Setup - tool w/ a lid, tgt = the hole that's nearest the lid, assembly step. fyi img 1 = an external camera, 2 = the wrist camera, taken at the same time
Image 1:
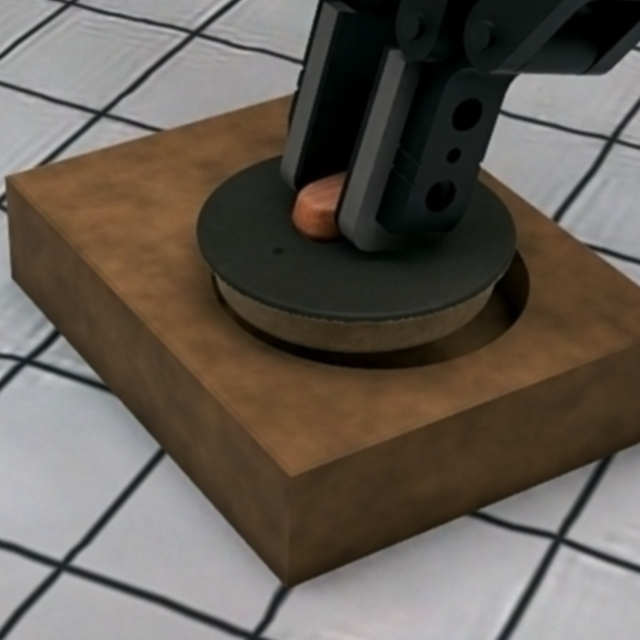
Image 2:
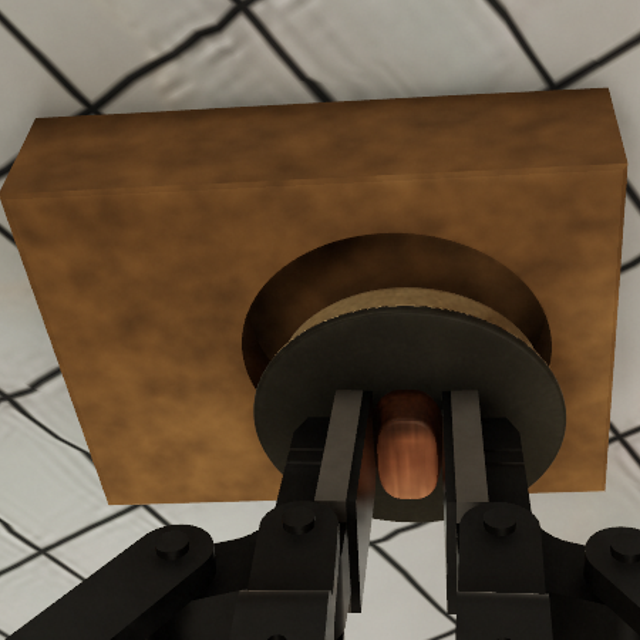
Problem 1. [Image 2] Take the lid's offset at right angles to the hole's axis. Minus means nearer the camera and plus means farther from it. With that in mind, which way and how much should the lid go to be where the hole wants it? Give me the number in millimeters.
-5.2 mm
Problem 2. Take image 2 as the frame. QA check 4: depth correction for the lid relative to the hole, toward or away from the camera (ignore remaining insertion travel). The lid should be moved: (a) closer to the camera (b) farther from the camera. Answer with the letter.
a
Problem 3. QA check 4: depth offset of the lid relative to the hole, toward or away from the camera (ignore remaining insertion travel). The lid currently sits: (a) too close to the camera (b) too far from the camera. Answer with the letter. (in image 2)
b
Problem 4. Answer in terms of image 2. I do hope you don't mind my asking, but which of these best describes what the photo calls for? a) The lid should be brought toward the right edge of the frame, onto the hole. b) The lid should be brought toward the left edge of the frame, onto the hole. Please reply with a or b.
b
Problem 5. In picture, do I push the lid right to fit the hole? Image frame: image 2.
No
